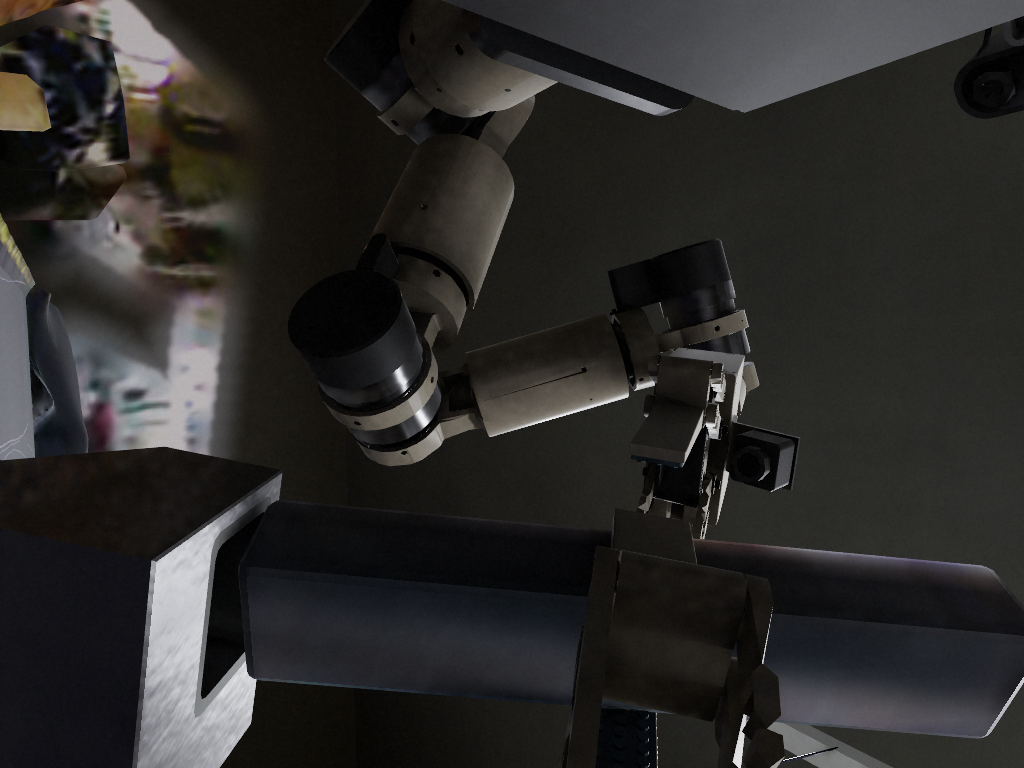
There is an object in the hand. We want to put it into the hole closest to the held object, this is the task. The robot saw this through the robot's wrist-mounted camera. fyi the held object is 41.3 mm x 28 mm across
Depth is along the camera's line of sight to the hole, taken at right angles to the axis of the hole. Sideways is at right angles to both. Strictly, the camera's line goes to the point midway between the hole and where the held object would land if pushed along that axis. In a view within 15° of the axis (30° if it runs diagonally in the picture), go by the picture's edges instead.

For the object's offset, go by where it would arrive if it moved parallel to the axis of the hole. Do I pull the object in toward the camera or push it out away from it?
Pull it in toward the camera, 1.3 mm.
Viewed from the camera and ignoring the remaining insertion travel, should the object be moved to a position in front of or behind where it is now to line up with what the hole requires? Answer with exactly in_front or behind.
in_front
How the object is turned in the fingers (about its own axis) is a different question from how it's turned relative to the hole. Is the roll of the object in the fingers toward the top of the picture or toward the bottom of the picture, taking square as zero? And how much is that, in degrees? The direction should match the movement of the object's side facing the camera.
down, 8°
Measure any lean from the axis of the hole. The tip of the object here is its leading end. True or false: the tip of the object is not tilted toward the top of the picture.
True
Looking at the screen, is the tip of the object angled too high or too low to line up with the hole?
Too low
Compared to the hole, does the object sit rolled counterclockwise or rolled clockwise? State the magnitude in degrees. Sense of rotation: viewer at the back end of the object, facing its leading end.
counterclockwise, 18°
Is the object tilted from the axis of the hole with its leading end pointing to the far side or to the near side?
near side
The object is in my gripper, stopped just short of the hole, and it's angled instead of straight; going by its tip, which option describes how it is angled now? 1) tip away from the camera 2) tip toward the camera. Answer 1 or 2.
2
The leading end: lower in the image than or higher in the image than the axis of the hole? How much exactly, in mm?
higher, 4.4 mm
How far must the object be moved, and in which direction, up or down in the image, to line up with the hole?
4.4 mm down
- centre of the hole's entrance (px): [235, 601]
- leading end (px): [256, 587]
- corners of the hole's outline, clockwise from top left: [216, 548], [267, 508], [250, 644], [199, 704]
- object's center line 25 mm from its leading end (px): [350, 595]
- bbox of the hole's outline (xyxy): [199, 508, 267, 704]
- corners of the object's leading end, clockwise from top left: [268, 498], [273, 604], [243, 679], [233, 566]
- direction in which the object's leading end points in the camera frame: [-0.99, -0.10, -0.05]
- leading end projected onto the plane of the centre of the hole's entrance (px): [242, 584]
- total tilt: 8°
